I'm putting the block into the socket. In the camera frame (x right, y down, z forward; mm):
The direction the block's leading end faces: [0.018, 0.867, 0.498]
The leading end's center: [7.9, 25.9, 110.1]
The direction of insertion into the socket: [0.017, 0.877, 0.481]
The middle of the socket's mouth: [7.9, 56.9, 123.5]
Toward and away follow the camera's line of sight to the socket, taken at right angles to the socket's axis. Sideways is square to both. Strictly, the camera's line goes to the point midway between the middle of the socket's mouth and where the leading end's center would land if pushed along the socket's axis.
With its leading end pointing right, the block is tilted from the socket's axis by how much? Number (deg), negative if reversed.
0
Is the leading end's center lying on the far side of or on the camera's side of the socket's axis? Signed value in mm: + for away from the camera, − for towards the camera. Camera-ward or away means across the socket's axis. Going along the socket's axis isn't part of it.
3
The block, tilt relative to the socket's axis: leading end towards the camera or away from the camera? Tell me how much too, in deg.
away, 1°
